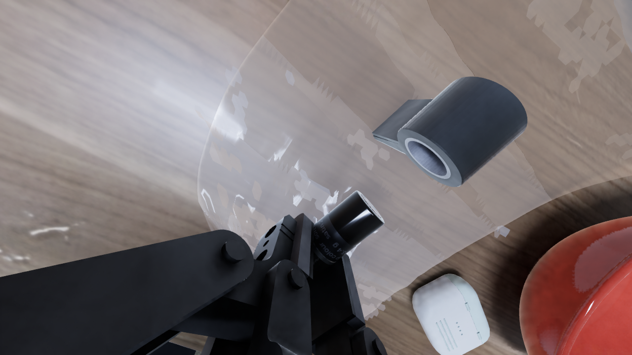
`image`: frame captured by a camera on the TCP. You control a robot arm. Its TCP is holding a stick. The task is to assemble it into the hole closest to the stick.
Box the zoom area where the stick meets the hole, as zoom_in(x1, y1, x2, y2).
zoom_in(260, 50, 500, 290)
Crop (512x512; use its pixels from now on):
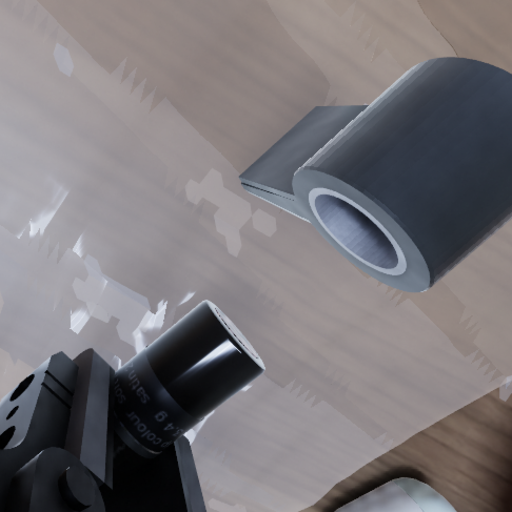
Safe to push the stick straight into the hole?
Not yet. Tilt the stick's rear end 3 degrees down in the image and 7 degrees towards the camera, pivoting on its leading end. Move the stick 4 mm away from the camera. Then slide it straight in.
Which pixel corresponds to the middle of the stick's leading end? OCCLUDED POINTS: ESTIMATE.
(237, 332)
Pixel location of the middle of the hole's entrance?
(353, 231)
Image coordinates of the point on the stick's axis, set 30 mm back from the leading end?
(126, 419)
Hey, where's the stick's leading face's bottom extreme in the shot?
(268, 369)
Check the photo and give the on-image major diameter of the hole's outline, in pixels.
106 px
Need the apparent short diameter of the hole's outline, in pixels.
37 px
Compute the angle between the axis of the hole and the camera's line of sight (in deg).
70 degrees
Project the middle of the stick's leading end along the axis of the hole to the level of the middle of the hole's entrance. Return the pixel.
(358, 226)
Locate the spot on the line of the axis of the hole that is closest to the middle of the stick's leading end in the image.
(237, 333)
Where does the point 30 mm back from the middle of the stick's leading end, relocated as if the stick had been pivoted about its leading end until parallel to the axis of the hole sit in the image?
(125, 429)
